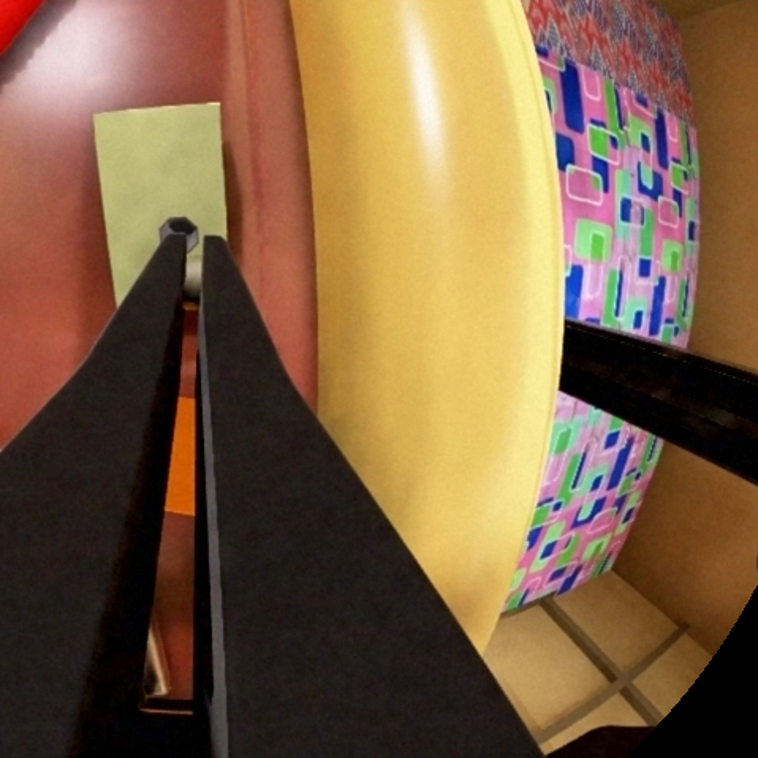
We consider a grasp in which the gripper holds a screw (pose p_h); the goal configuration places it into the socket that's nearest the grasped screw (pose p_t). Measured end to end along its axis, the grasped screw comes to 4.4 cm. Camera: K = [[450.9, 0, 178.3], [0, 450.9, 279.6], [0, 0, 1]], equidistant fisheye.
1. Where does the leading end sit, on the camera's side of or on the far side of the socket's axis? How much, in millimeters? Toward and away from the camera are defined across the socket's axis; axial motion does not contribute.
far side, 1.3 mm
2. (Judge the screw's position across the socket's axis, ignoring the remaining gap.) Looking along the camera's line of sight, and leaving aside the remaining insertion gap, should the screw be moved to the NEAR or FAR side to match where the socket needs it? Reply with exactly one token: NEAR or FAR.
NEAR
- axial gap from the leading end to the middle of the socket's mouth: 19.0 mm
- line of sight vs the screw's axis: 5°
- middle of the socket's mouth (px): [178, 235]
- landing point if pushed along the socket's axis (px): [199, 245]
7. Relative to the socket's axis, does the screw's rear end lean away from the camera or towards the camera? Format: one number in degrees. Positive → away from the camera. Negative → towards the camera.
-17
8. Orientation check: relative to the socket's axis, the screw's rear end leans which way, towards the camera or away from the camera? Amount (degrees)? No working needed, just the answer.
towards, 17°
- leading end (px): [195, 271]
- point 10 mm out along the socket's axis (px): [175, 247]
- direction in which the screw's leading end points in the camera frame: [0.05, -0.11, 0.99]
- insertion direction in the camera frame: [0.09, -0.39, 0.92]
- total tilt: 17°
